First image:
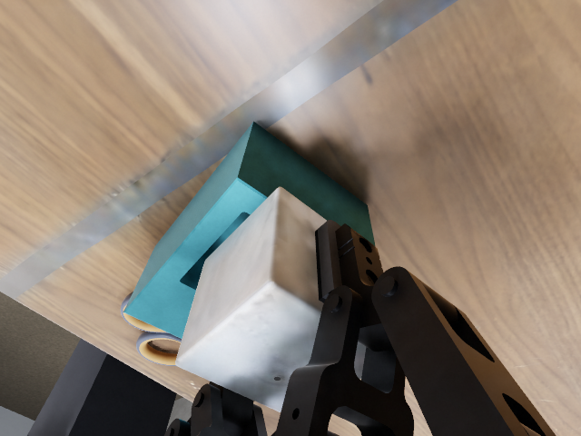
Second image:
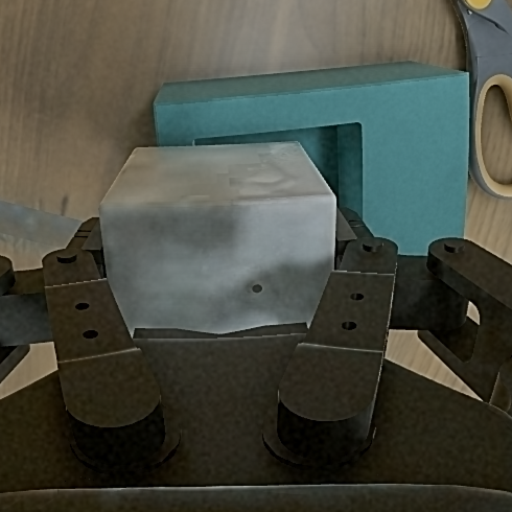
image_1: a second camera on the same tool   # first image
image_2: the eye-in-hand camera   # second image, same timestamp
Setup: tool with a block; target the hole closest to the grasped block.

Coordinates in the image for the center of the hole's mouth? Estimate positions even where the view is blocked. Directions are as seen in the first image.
(259, 277)
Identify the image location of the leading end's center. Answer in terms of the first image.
(287, 256)
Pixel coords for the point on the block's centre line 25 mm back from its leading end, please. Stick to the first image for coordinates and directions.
(285, 299)
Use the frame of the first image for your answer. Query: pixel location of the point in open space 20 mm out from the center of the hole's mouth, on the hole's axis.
(254, 311)
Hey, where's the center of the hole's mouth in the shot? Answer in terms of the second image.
(283, 211)
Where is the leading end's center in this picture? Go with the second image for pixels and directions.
(219, 220)
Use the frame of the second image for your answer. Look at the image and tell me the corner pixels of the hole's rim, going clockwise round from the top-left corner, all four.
(191, 138), (361, 121), (361, 270), (206, 290)
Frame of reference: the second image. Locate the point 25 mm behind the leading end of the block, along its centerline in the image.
(220, 253)
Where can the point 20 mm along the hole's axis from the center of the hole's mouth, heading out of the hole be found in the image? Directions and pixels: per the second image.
(294, 235)
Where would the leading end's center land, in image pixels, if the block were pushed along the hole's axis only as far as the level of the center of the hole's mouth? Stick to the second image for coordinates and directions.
(219, 217)
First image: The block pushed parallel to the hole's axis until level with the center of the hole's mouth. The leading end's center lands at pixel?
(287, 252)
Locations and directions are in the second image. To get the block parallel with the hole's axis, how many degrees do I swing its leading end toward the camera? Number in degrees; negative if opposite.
1
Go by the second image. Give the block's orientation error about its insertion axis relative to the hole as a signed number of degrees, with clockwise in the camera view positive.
2°
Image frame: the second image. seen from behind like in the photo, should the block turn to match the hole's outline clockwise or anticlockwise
anticlockwise
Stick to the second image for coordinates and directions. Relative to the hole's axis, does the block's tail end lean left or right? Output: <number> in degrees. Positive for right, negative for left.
-2
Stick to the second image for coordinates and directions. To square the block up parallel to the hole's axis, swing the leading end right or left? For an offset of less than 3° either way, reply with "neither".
neither
